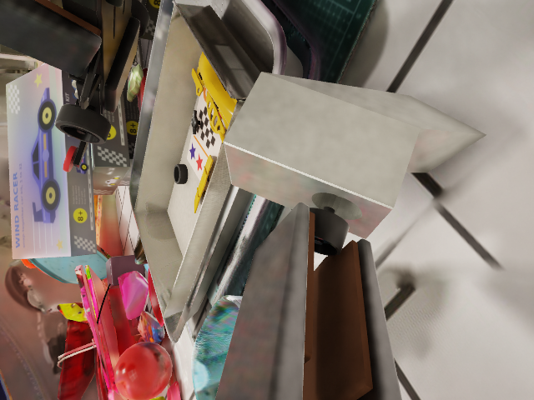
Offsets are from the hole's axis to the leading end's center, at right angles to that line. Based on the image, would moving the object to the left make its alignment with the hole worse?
Yes
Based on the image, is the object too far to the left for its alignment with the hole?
Yes
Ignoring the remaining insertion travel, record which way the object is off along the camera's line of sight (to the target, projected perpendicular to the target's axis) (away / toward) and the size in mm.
Toward, 2 mm
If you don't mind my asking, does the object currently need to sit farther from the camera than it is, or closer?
farther
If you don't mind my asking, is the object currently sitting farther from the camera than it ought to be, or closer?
closer
